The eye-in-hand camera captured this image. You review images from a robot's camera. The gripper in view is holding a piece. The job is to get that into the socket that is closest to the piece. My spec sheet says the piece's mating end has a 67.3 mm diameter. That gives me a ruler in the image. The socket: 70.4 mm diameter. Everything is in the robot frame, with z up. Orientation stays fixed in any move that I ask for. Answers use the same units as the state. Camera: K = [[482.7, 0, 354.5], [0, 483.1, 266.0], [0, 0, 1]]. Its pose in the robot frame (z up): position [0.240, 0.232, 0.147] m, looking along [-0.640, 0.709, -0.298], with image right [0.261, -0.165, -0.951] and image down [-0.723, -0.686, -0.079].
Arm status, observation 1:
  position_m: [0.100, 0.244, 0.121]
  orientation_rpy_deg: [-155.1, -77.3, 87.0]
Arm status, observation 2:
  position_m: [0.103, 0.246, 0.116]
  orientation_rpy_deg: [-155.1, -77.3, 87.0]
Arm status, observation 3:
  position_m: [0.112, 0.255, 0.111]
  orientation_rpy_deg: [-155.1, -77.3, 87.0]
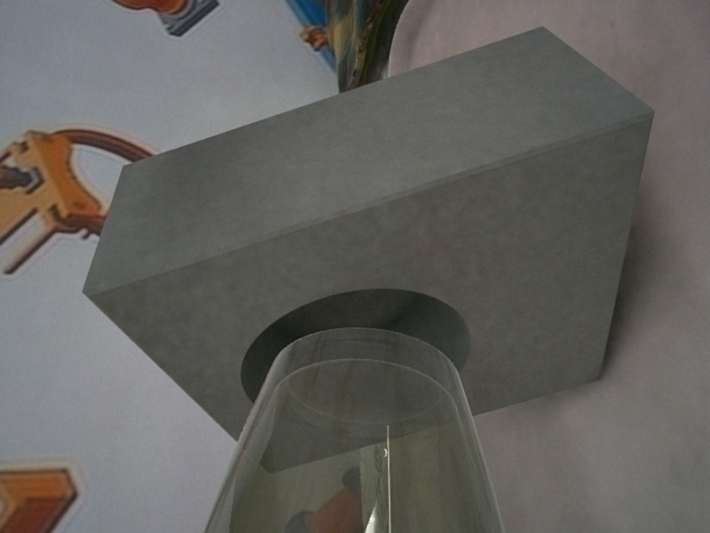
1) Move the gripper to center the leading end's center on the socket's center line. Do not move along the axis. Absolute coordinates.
[0.109, 0.255, 0.111]
